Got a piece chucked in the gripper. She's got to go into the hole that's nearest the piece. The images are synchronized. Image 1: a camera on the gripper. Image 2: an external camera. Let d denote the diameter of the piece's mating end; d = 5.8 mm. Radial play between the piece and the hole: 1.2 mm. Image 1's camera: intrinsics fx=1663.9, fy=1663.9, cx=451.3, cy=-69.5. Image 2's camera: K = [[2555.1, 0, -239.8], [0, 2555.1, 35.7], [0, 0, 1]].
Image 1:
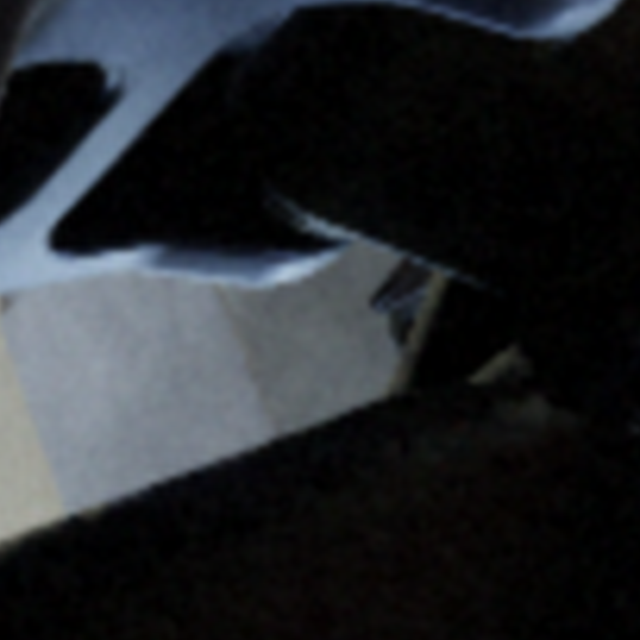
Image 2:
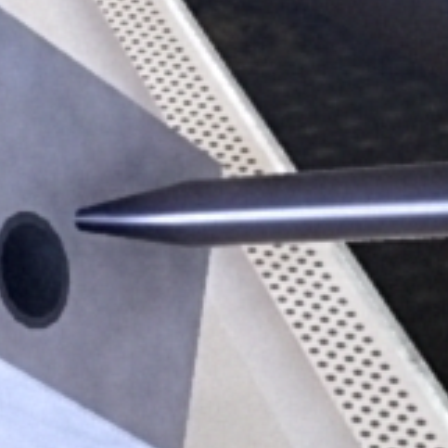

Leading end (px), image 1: (379, 305)
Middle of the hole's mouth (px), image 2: (32, 270)
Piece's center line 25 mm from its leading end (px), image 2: (326, 206)
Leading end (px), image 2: (81, 220)
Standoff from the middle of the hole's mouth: 1.4 mm
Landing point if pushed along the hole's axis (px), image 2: (69, 222)
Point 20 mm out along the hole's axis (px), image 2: (223, 241)
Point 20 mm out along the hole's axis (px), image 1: (559, 234)
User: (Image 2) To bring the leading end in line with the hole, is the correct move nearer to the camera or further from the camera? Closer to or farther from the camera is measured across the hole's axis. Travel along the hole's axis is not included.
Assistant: Nearer
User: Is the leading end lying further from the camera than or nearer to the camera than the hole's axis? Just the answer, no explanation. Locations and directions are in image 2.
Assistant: Further
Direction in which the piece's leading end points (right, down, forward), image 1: [-0.61, 0.61, 0.51]
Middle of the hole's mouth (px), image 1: (434, 335)
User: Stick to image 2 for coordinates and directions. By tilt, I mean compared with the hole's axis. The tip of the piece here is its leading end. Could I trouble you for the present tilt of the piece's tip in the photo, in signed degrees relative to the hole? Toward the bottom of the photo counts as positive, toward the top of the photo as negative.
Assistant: -4.9°
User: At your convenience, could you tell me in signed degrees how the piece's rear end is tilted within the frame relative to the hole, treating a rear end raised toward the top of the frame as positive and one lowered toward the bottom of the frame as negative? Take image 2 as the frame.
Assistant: -4.9°
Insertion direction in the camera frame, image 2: [-0.70, 0.18, 0.69]
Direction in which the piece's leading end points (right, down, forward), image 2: [-0.70, 0.09, 0.71]
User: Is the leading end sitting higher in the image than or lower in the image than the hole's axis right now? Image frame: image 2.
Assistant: Higher
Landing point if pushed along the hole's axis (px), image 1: (371, 312)
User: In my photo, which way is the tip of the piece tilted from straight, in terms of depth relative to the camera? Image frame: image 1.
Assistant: Toward the camera
